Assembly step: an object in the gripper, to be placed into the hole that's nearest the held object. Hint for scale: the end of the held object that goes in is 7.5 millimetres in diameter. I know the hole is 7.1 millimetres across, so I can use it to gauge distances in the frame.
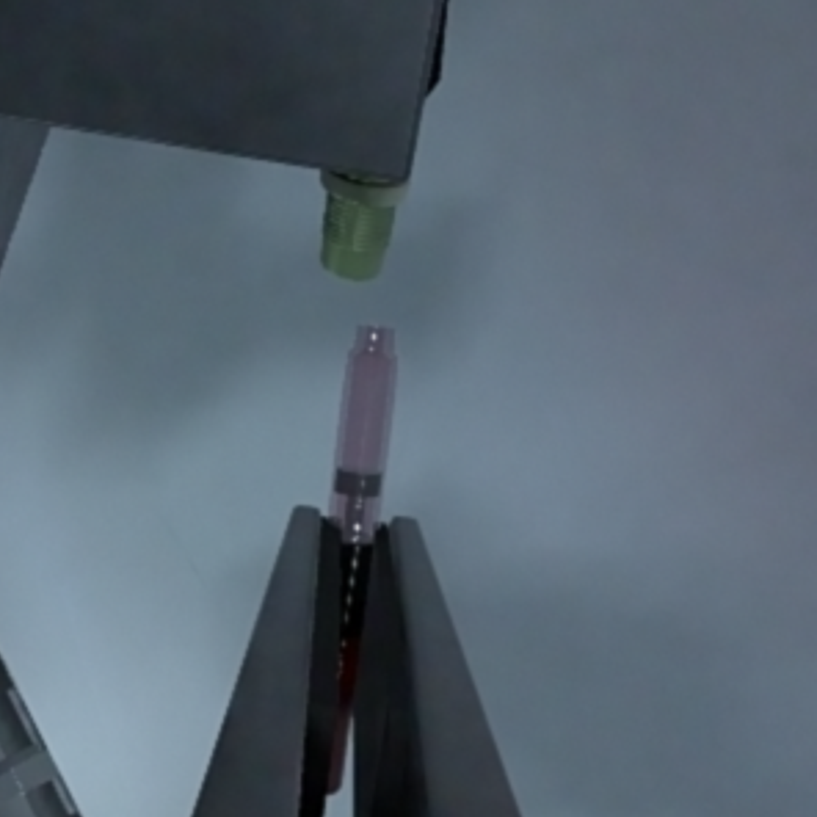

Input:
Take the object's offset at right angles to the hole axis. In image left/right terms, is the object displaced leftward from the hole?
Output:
No
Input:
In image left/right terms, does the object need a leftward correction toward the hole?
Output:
Yes
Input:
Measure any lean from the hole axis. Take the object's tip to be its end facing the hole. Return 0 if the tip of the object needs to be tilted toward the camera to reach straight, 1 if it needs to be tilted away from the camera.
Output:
0
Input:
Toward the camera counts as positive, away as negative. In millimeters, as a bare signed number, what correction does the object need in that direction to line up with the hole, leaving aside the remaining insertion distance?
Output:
-4.0
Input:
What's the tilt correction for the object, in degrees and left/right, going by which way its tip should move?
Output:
4° right
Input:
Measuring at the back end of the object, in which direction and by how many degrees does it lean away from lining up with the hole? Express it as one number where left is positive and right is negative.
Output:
-4°
